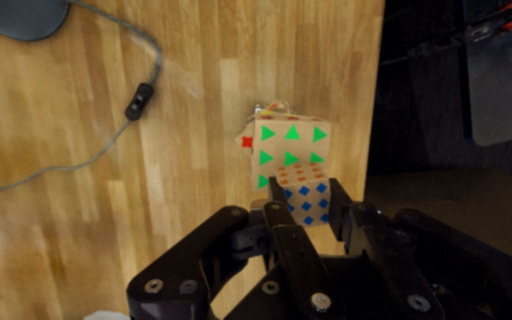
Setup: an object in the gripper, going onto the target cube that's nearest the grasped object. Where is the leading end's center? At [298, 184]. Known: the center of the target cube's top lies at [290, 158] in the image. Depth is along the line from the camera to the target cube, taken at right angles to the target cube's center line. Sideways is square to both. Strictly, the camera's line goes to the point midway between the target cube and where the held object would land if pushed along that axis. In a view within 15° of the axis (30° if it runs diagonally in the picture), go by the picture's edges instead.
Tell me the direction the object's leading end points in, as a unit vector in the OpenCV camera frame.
[-0.01, -0.33, 0.94]
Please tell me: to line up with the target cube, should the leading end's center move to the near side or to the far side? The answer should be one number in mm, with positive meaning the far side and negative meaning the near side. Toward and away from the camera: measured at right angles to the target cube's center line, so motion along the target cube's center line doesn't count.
-14
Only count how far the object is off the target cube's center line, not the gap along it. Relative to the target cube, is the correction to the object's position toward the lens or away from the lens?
Toward the lens
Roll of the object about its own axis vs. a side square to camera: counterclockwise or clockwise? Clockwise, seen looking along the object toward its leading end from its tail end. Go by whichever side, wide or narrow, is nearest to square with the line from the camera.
Clockwise
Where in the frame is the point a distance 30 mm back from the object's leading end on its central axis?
[306, 205]
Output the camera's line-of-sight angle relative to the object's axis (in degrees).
26°
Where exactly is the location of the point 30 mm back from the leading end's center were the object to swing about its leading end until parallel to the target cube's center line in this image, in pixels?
[304, 202]
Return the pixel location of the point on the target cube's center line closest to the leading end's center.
[292, 165]
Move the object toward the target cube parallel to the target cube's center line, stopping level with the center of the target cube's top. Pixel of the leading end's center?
[295, 176]
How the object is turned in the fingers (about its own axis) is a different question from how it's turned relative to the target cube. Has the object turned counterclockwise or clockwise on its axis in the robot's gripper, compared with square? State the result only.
Counterclockwise
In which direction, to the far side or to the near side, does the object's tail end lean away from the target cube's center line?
Far side
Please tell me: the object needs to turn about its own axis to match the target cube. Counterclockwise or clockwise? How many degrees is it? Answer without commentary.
Clockwise, 12°
